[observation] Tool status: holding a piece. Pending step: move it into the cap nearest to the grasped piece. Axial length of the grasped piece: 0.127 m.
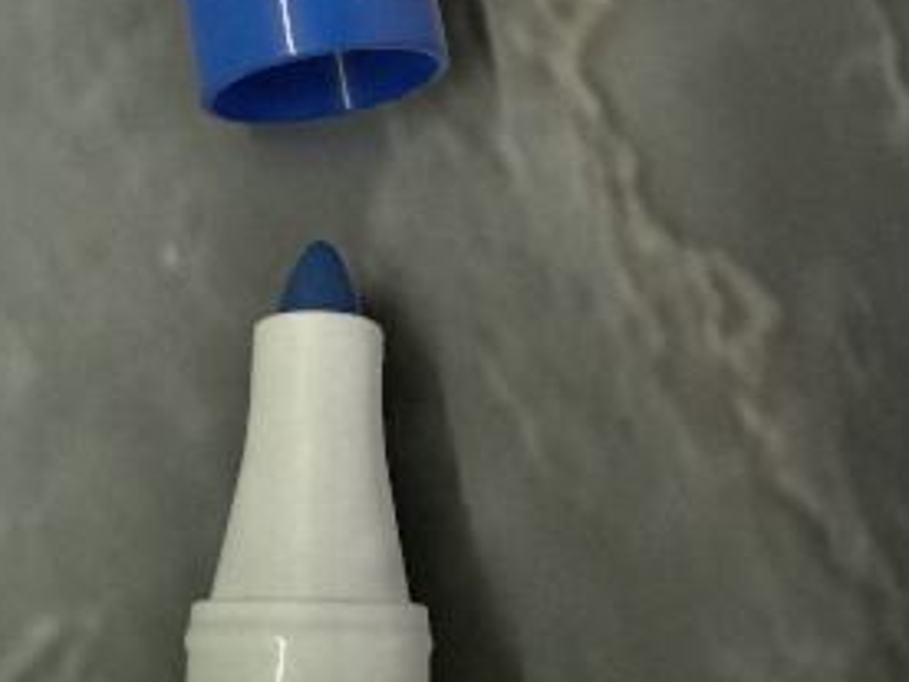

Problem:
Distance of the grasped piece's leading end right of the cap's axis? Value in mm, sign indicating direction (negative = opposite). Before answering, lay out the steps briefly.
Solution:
Leading end at (321, 241), cap at (325, 88)
Gap along the axis ≈ 8.5 mm
Pushed straight in, it lands at (293, 93)
Its miss has a component of 32.1 px left
Scale that way ≈ 17.95 px/mm
Offset = 32.1 / 17.95 = 1.8 mm
=> -1.8
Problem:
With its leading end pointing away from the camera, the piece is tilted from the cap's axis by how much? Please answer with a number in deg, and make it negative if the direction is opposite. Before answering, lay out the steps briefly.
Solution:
If it were straight, the piece would be seen about 81° from end-on
It's seen about 71° from end-on
Its tail end leans 81 - 71 = 10° toward the camera, so its leading end points away from the camera
=> 10
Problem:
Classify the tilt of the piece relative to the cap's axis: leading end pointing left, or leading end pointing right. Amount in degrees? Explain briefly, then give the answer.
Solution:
Leading end at (321, 241)
20 mm back along its center line: (309, 619)
If it were straight, that would be at (388, 609)
The difference has a component of 76.4 px left
At about 19.42 px/mm, that's 76.4 / 19.42 = 3.9 mm
Its tail end leans asin(3.9 / 20) = 11° that way, so its leading end points right
=> right, 11 deg
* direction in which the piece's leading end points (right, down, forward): [0.02, -0.95, 0.30]
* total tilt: 15 deg
